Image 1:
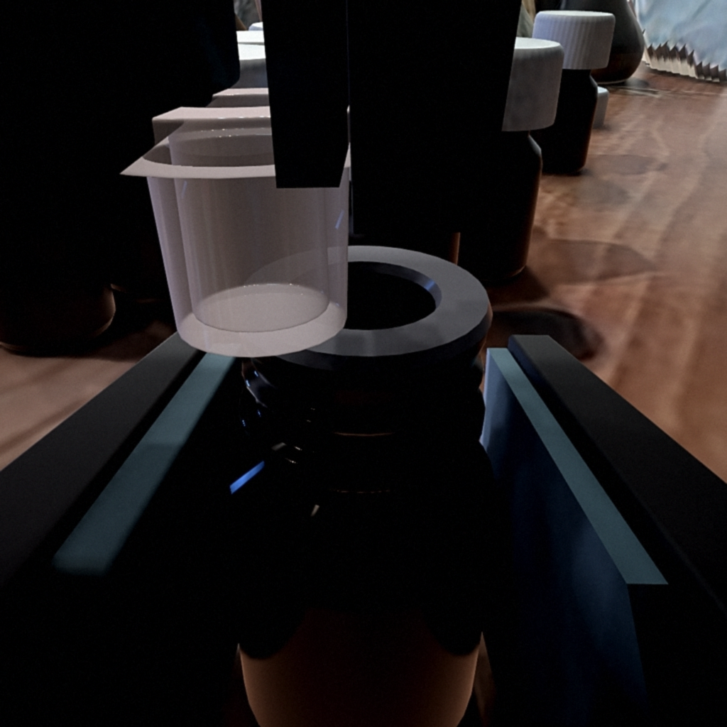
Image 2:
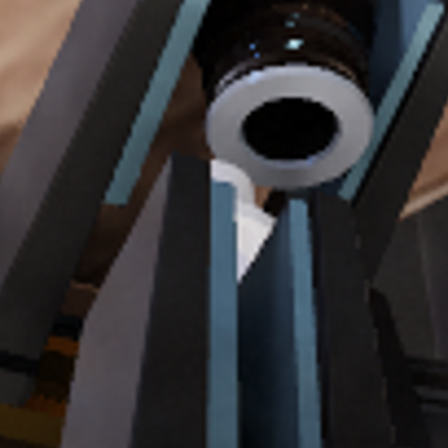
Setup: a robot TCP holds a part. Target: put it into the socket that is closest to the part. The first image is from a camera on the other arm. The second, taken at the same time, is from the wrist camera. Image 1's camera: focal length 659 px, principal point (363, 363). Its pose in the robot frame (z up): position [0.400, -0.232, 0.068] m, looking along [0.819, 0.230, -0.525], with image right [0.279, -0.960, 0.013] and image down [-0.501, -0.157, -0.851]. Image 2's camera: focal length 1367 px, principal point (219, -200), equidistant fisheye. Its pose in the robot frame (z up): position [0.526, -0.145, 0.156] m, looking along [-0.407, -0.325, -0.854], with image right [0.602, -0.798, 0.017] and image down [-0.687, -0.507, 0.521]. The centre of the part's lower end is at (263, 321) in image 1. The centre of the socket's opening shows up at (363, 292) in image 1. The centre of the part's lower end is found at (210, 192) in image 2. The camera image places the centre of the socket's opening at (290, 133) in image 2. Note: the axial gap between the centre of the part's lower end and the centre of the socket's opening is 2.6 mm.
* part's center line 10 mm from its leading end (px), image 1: (247, 148)
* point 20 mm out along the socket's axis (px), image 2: (300, 271)
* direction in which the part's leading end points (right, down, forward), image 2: [-0.02, -0.44, 0.90]
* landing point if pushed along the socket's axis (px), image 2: (209, 176)
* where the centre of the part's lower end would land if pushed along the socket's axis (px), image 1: (266, 358)

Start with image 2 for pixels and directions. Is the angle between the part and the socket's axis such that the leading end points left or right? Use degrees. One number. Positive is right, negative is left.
-1

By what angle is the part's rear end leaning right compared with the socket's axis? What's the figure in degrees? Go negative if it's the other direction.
1

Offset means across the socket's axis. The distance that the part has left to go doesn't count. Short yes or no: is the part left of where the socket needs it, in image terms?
Yes

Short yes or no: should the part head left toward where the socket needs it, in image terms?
No

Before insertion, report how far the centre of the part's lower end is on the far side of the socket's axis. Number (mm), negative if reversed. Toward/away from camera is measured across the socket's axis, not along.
6.4

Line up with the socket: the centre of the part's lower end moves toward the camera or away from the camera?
toward

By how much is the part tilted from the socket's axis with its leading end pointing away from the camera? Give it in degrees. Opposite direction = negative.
5

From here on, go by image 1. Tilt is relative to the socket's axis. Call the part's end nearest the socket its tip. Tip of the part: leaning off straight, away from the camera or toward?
Toward

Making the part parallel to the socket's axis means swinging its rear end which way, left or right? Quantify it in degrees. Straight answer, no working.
right, 1 degree

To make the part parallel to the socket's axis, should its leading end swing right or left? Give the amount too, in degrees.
left, 1 degree
